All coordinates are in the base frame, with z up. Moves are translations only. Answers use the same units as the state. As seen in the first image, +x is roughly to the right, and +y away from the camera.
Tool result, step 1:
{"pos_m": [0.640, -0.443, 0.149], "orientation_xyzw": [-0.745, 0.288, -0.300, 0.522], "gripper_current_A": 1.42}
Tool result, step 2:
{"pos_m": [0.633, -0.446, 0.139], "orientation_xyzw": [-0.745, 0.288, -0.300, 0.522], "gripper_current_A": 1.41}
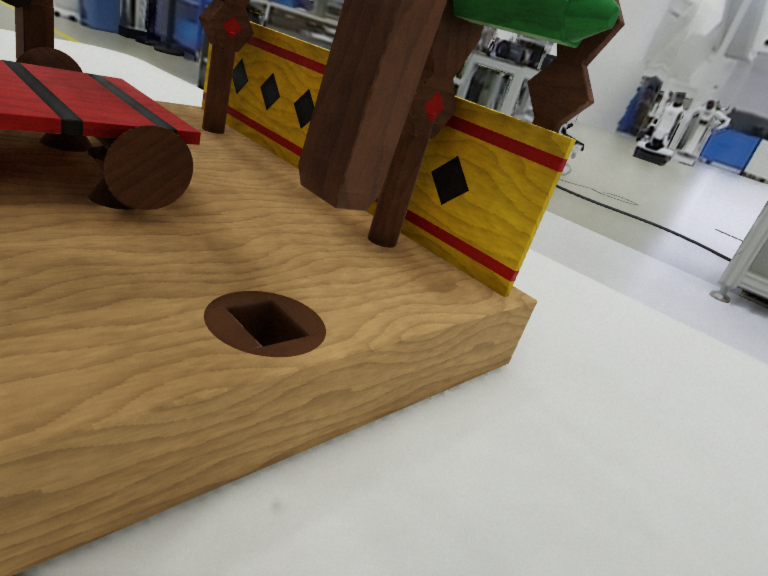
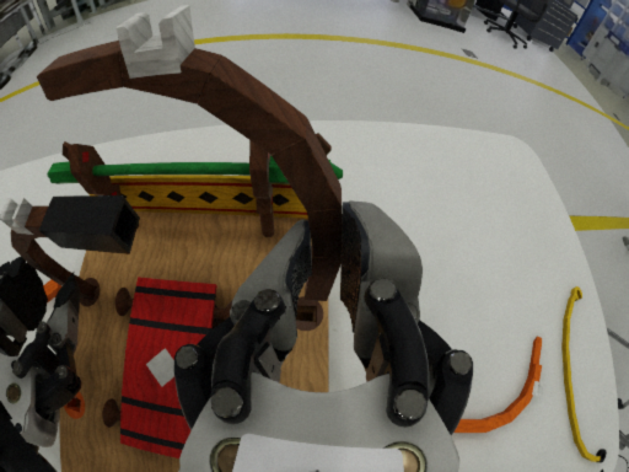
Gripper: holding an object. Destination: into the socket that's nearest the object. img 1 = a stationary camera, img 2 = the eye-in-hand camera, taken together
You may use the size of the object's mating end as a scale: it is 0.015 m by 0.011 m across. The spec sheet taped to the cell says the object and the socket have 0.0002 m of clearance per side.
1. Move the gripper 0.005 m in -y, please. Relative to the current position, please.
[0.000, -0.005, 0.000]
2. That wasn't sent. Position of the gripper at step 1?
[0.640, -0.443, 0.149]
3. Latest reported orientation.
[-0.745, 0.288, -0.300, 0.522]
